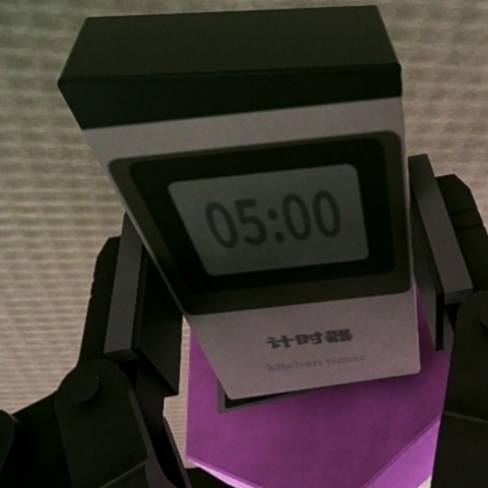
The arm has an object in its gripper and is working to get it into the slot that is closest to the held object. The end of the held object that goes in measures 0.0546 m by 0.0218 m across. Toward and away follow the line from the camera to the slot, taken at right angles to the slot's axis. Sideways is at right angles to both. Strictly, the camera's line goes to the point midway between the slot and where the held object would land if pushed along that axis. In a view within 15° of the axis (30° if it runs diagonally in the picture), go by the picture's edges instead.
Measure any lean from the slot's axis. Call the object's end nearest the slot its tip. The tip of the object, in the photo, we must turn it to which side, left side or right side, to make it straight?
right
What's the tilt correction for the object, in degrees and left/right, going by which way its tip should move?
12° right
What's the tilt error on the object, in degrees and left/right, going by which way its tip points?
12° left
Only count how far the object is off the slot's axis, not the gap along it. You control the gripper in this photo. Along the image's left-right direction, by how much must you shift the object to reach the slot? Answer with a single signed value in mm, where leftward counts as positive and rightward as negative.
+1.5 mm
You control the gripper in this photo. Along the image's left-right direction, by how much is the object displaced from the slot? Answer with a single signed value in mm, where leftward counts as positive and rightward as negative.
-1.5 mm
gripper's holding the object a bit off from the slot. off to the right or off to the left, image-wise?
to the right
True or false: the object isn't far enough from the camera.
True
